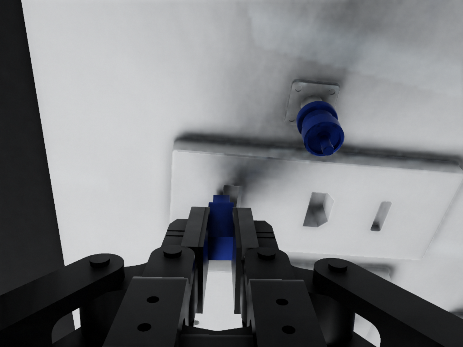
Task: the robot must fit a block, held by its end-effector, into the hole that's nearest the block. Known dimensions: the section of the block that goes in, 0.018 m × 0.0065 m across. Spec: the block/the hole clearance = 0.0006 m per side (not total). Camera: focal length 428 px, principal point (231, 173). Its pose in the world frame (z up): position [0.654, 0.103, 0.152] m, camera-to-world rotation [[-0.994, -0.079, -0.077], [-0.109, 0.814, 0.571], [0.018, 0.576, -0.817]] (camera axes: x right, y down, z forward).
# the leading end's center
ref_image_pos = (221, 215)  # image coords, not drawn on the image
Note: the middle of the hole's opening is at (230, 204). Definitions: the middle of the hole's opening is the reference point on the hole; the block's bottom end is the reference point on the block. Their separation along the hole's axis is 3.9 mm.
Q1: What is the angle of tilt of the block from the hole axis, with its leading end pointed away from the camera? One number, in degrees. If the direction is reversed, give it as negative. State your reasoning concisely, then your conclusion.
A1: If it were straight, the block would be seen about 41° from end-on
It's seen about 27° from end-on
Its back end leans 41 - 27 = 14° towards the camera, so its leading end points away from the camera
Answer: +14
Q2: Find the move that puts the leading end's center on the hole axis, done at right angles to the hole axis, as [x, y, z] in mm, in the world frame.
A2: [-3.6, -2.8, 0.0]
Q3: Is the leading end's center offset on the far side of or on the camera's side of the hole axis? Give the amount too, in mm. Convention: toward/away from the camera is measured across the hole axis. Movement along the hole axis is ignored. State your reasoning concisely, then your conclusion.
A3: Leading end at (221, 215), hole at (230, 204)
Gap along the axis ≈ 3.9 mm
Pushed straight in, it lands at (221, 208)
Its miss has a component of 4.4 px away from the camera
Scale that way ≈ 1.86 px/mm
Offset = 4.4 / 1.86 = 2.4 mm
Answer: 2.4 mm to the far side
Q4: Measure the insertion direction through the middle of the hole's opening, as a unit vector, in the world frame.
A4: [0.00, 0.00, -1.00]
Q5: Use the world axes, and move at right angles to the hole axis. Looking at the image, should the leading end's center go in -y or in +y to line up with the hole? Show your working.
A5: Move right ≈ 3.9 mm, along [-0.99, -0.11, 0.00]
Move away from the camera ≈ -2.3 mm, along [-0.11, 0.99, 0.00]
y: 3.9 × -0.11 + -2.3 × 0.99 = -2.7 mm
Answer: -y
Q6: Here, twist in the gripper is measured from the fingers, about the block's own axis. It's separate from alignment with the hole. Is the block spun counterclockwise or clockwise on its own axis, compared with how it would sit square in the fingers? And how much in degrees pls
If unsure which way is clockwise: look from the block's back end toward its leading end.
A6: 1° counterclockwise
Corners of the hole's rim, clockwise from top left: (223, 184), (242, 186), (237, 222), (219, 221)
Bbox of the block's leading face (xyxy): [213, 194, 229, 234]
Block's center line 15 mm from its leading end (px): (220, 233)
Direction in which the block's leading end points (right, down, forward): [-0.01, -0.36, 0.93]
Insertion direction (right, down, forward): [-0.02, -0.58, 0.82]
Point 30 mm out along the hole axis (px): (232, 258)
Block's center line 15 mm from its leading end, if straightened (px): (221, 241)
